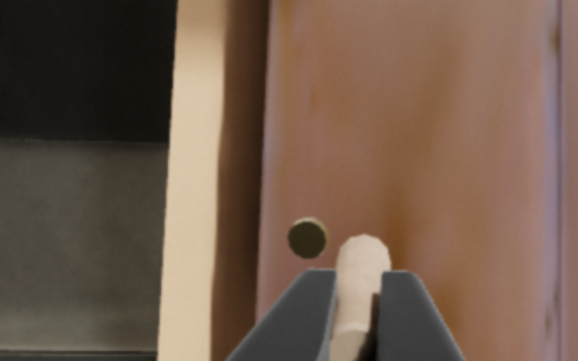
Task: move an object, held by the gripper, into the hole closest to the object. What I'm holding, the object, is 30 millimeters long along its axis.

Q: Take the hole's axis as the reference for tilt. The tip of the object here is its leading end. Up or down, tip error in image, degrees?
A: Up 16.6°

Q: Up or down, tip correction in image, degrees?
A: Down 16.6°

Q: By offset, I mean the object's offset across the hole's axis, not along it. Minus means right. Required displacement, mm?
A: 4.8 mm

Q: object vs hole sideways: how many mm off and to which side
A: 4.8 mm, right
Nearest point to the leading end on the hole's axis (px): (318, 226)
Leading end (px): (363, 259)
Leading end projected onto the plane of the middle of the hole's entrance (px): (346, 264)
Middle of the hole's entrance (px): (308, 237)
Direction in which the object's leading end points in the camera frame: [-0.04, -0.11, 0.99]

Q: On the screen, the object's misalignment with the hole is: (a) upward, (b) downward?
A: (b) downward

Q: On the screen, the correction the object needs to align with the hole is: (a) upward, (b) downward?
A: (a) upward
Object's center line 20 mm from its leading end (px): (357, 318)
